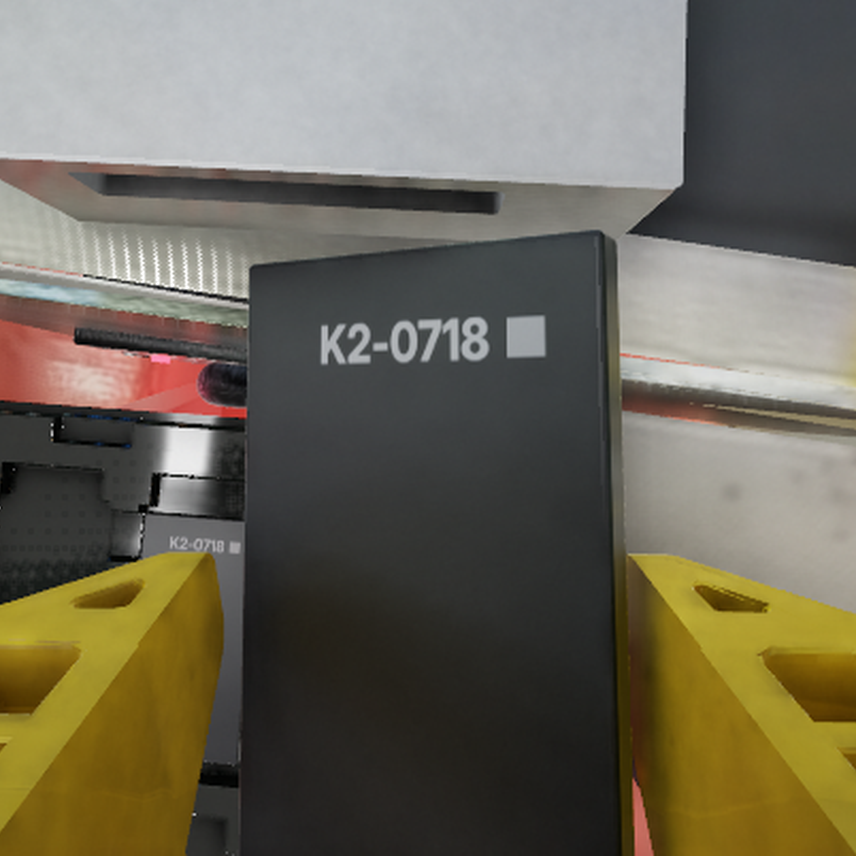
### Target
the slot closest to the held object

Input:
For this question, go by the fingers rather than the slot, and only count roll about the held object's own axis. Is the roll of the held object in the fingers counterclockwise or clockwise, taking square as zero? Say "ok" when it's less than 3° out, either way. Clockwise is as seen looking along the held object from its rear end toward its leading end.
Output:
Counterclockwise
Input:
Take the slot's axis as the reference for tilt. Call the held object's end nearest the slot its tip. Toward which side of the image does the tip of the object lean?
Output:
Left
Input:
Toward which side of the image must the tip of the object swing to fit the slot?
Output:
Right
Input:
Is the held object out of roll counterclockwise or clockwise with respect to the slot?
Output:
Counterclockwise
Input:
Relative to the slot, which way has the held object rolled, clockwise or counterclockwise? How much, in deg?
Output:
26.6° counterclockwise
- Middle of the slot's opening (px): [290, 193]
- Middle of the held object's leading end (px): [416, 251]
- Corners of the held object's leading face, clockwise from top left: [246, 263], [602, 227], [618, 238], [276, 270]
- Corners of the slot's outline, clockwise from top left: [63, 171], [506, 192], [498, 214], [101, 195]
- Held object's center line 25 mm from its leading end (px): [417, 473]
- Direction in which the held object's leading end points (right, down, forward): [0.00, -0.99, 0.11]
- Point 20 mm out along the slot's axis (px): [276, 366]
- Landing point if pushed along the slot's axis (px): [419, 201]
